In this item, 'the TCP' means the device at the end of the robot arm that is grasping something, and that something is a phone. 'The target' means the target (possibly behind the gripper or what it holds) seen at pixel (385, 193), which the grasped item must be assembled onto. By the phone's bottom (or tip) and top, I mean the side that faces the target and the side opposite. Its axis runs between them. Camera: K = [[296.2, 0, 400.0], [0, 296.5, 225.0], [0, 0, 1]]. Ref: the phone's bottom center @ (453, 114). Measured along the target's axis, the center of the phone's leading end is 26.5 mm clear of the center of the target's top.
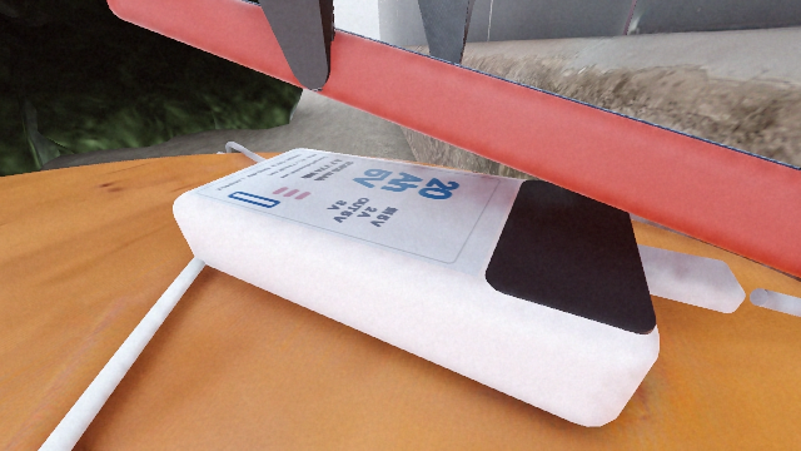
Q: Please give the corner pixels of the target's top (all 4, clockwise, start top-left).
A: (167, 196), (297, 145), (625, 190), (668, 349)

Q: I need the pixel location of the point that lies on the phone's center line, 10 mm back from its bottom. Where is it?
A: (467, 75)

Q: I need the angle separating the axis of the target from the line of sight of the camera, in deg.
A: 65 deg

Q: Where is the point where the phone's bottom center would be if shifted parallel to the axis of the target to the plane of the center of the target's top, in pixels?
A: (449, 200)

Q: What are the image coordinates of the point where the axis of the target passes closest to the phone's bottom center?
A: (379, 112)

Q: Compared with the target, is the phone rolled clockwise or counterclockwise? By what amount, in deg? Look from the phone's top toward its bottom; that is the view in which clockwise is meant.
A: counterclockwise, 1 deg

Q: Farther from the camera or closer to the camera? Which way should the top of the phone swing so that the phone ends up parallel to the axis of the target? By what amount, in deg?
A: closer, 2 deg

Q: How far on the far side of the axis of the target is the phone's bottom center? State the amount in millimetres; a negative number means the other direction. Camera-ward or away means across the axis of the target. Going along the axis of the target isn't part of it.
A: -6

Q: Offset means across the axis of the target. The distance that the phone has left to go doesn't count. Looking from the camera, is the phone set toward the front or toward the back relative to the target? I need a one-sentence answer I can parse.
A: It is set toward the front.

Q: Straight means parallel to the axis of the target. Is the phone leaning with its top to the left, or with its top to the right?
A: Top to the right
